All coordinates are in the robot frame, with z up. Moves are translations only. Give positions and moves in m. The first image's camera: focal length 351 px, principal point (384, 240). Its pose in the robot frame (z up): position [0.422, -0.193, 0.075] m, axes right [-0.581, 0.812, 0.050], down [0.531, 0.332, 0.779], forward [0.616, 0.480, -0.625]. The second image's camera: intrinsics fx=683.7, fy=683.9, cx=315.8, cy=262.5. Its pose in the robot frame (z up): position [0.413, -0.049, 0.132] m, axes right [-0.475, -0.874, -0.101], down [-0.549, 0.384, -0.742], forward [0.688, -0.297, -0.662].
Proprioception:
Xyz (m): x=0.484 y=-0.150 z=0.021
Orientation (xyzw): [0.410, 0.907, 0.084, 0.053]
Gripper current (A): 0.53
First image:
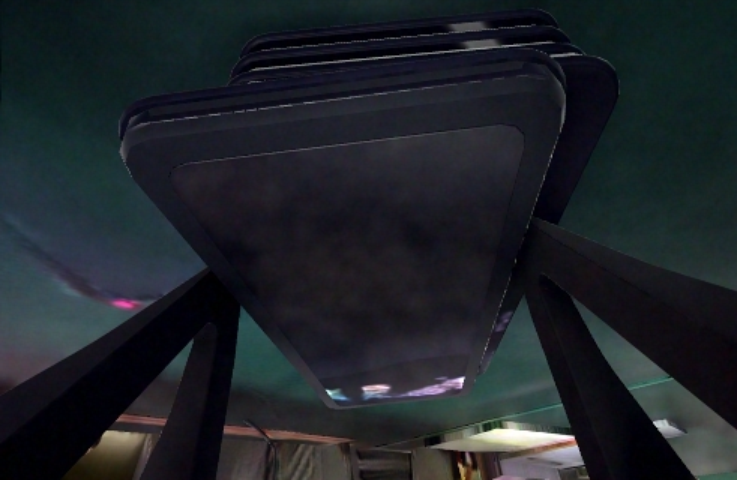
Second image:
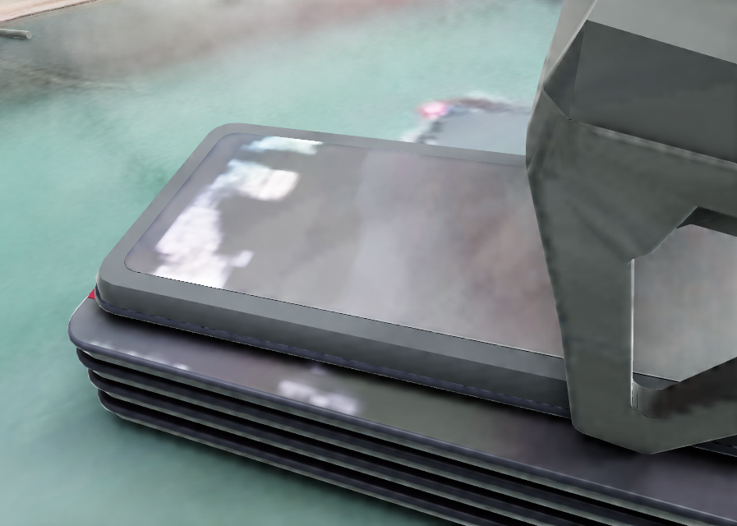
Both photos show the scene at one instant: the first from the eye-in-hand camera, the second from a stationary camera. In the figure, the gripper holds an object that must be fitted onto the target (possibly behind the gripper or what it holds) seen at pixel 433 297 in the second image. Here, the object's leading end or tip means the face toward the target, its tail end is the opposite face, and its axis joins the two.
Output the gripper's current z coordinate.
0.021
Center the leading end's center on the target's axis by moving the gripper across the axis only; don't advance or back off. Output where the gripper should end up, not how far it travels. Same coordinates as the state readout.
x=0.480 y=-0.140 z=0.021
